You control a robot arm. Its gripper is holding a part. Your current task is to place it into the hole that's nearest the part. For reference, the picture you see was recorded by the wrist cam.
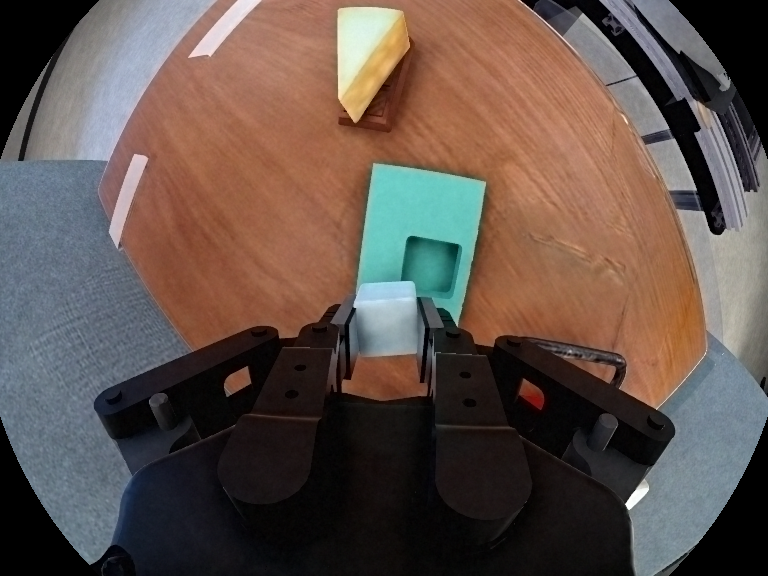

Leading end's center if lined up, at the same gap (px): (432, 278)

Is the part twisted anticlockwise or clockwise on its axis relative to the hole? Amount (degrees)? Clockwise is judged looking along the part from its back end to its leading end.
12° anticlockwise

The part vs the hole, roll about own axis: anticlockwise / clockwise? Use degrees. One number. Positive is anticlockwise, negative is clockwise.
12
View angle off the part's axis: 21°
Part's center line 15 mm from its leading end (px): (388, 321)
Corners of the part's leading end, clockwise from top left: (359, 282), (414, 279), (416, 332), (365, 335)
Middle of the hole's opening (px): (430, 268)
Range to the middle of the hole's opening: 14.8 cm
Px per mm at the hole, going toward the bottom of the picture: 1.9
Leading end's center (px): (389, 308)

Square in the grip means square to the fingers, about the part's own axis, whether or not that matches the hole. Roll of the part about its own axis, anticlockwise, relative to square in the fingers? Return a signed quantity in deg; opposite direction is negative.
6
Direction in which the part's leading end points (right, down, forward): [0.04, -0.28, 0.96]

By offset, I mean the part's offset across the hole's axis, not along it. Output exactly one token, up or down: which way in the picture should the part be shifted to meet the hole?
up

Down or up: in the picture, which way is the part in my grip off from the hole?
down
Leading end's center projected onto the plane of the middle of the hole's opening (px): (393, 294)
